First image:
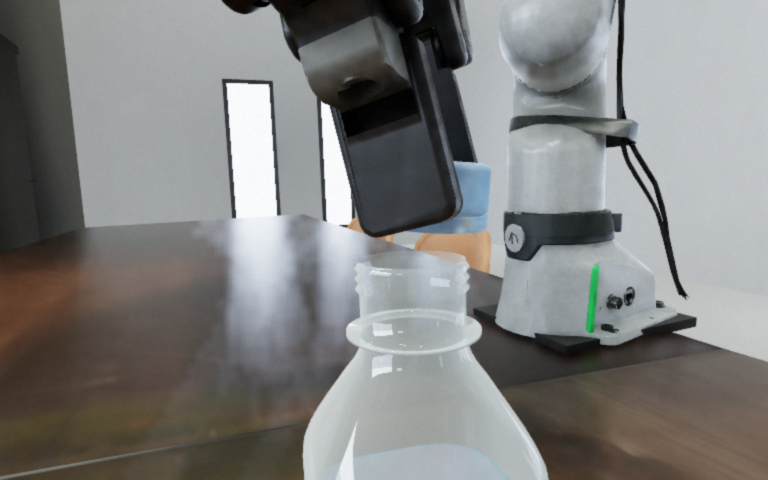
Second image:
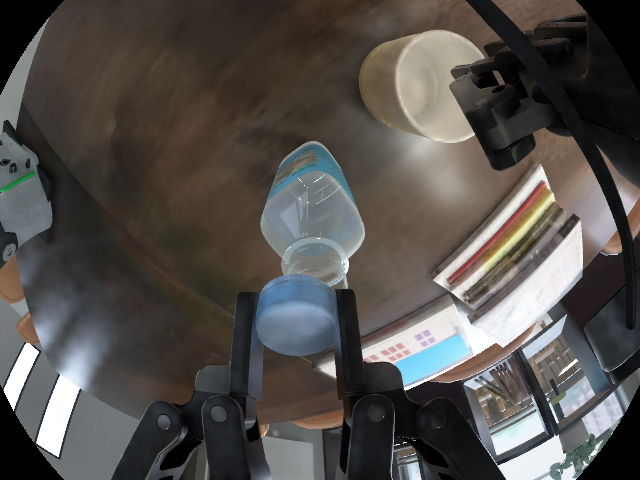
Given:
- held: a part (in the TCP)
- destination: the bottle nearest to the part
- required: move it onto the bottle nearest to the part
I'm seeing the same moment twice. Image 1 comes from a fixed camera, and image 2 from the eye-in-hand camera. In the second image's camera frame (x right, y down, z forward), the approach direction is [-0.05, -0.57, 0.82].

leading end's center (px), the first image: (423, 224)
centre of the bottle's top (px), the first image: (411, 261)
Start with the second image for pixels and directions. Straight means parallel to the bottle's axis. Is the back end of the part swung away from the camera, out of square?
No
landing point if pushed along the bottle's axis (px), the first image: (423, 256)
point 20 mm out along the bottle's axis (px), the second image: (318, 329)
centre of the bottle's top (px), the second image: (316, 290)
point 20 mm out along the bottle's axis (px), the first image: (409, 175)
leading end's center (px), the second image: (297, 303)
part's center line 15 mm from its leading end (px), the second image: (296, 332)
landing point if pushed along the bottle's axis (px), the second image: (297, 289)
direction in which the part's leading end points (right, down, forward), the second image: [-0.05, -0.48, 0.88]
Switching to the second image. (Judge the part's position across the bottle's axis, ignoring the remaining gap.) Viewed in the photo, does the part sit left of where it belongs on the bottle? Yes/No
Yes
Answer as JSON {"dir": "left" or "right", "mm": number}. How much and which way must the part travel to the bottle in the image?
{"dir": "right", "mm": 8}
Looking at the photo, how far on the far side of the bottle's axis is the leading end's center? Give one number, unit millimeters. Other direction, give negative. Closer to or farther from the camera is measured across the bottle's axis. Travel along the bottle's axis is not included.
-1
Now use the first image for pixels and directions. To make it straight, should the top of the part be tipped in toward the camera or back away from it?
It should be tipped 1.6 degrees back away from the camera.
